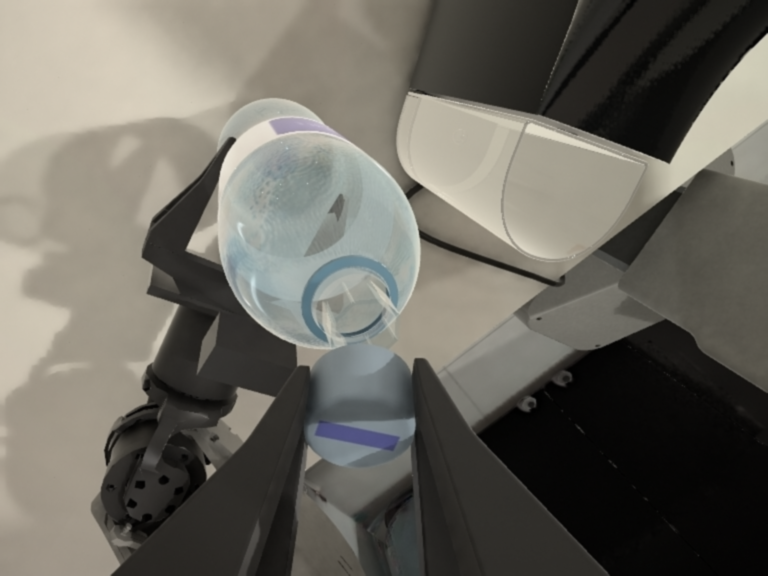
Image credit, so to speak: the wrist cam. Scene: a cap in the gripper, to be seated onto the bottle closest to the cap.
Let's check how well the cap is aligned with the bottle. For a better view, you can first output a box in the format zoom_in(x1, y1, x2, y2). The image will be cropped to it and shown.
zoom_in(250, 270, 450, 470)
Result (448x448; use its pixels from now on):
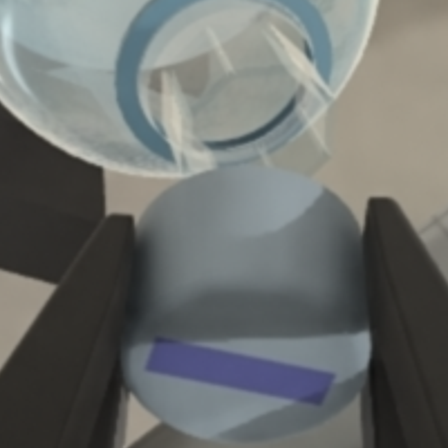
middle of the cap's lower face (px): (248, 255)
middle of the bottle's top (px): (259, 137)
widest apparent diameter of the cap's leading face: 233 px
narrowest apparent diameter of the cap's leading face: 170 px
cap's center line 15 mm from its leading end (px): (246, 352)
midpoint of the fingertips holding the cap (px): (249, 240)
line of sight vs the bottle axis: 34 degrees
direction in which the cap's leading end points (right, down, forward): [-0.03, -0.55, 0.84]
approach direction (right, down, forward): [-0.29, -0.43, 0.86]
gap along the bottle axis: 15.5 mm
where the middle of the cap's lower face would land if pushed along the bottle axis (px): (219, 187)
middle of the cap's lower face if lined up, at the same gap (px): (292, 201)
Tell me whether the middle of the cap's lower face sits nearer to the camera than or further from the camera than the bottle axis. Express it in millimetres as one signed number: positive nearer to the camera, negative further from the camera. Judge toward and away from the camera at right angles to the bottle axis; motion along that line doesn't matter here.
-4.5
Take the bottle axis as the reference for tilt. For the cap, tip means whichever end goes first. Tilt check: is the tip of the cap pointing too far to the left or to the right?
right
